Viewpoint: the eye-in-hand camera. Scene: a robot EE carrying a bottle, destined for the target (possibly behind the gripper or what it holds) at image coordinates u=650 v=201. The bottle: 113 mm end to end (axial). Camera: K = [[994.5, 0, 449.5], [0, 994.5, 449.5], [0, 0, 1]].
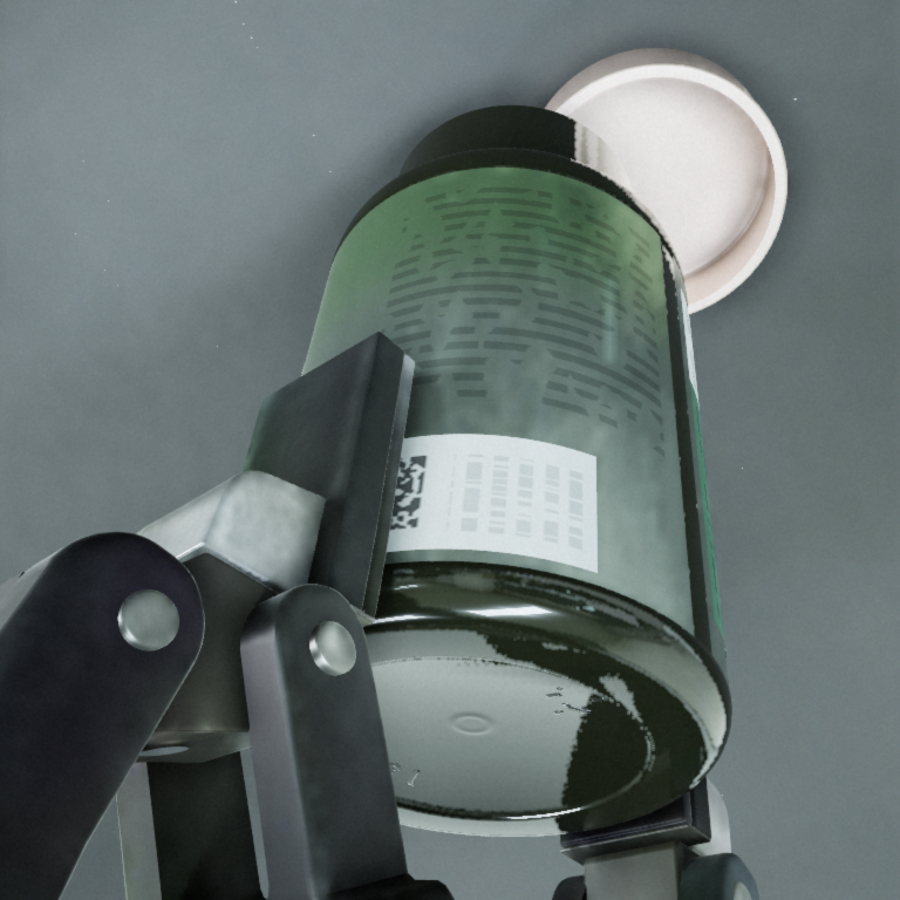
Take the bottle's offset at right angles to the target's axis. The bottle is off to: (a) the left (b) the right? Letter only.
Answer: a
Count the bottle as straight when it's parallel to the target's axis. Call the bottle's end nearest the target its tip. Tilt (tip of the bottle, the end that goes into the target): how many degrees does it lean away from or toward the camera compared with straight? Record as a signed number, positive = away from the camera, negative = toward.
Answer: -14°
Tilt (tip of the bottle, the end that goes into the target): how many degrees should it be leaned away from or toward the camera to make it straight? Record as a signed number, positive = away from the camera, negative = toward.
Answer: 14°
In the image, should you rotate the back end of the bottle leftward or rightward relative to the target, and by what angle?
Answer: Rightward, 2°
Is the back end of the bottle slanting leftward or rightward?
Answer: It slants leftward.
